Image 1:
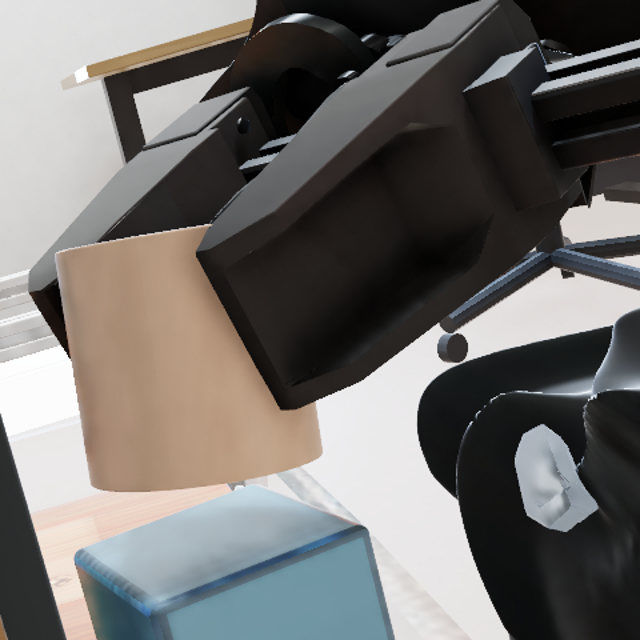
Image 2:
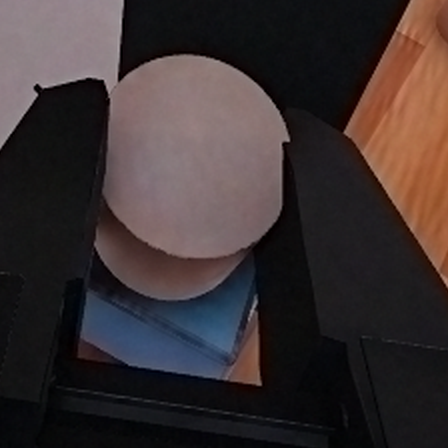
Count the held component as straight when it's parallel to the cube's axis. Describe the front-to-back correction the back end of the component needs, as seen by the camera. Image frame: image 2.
Leaning away from the camera
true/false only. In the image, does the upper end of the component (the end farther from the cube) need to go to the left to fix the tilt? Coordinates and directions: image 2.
true
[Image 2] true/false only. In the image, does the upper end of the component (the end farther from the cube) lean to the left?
false
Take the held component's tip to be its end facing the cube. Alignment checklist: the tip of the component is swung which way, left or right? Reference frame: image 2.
left
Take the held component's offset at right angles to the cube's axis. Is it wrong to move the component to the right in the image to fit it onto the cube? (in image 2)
No
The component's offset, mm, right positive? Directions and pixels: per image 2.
-4.1 mm
